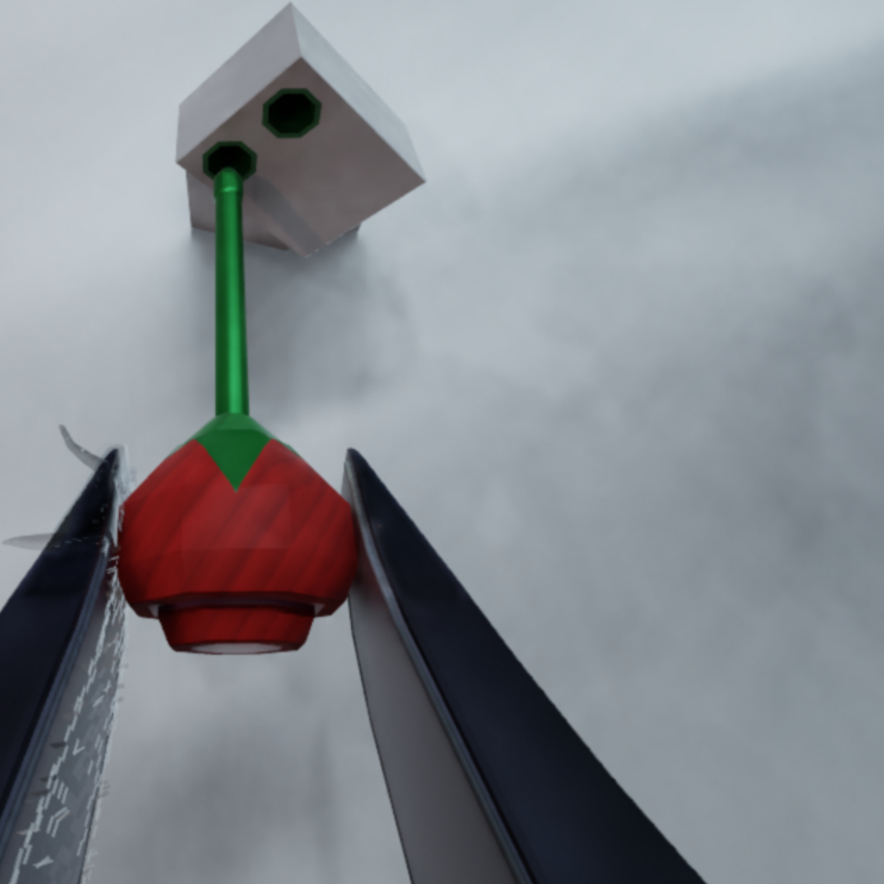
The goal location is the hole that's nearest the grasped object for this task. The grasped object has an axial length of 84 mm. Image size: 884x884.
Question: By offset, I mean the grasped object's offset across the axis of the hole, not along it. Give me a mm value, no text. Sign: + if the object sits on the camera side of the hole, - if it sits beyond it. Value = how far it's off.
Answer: 2

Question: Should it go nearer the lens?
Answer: No

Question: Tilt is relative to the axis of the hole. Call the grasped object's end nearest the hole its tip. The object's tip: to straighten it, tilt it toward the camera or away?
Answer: Away, by 5°.
